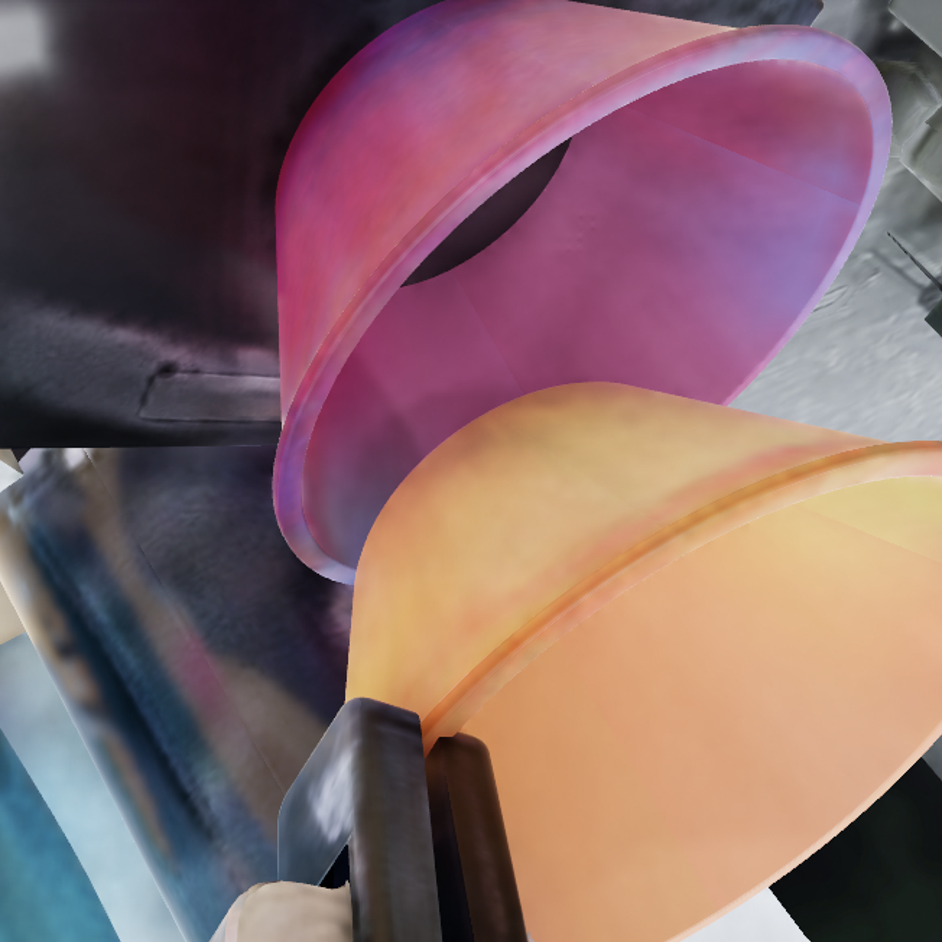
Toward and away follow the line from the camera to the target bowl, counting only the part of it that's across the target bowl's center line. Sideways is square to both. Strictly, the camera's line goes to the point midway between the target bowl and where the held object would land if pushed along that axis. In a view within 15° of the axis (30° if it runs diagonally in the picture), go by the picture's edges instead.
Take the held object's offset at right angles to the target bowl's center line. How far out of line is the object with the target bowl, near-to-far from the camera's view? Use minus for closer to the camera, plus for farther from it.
+7.8 mm

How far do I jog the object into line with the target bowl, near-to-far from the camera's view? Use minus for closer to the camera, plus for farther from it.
-7.8 mm

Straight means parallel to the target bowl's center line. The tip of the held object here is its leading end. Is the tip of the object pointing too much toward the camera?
No

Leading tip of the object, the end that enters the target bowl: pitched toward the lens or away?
Away

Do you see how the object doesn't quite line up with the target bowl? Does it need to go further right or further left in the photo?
It needs to go further right.
